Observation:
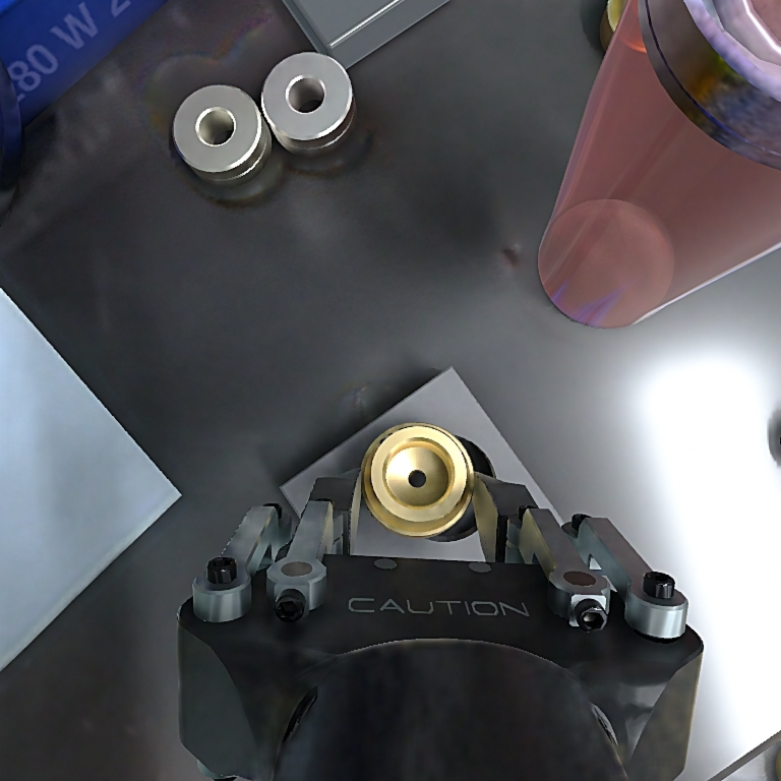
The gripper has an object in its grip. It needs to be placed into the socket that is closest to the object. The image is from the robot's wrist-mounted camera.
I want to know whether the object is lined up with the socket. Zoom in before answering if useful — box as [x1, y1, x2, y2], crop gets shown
[270, 360, 580, 670]
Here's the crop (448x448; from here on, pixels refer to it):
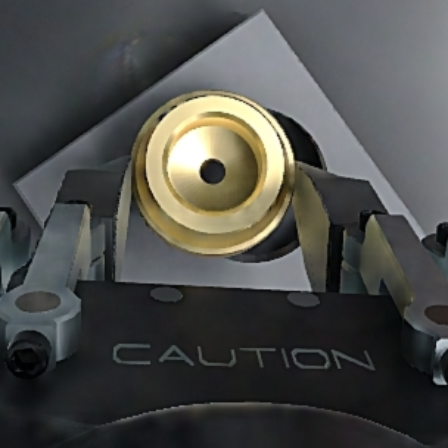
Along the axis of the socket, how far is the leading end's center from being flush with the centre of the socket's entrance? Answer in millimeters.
Can't tell exactly when looking along the axis: about 0 to 19 mm. A look from the side would help.
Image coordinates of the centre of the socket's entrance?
(250, 184)
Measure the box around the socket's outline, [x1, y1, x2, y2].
[172, 106, 328, 262]
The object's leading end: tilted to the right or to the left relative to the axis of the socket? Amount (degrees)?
4 degrees left
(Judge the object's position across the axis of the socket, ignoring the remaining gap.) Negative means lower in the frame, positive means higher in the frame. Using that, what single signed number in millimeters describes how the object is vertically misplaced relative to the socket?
+2.0 mm
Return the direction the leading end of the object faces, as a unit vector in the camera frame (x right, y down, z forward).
[0.00, 0.27, 0.96]
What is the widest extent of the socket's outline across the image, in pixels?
158
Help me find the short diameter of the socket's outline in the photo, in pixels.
154
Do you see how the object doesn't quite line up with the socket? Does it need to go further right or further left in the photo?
It needs to go further right.
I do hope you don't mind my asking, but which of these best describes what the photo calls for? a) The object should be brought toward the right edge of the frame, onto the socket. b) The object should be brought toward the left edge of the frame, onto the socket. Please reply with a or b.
a
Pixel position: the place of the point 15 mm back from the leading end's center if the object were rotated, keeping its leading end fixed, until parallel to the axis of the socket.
(208, 182)
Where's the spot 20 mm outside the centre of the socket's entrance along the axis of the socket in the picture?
(250, 189)
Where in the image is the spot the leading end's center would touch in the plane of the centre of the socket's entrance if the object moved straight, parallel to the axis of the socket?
(211, 176)
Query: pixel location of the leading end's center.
(210, 178)
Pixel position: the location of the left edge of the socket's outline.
(172, 183)
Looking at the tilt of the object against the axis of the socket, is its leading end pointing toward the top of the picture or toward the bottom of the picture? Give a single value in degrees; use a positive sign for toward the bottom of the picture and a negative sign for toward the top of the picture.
11
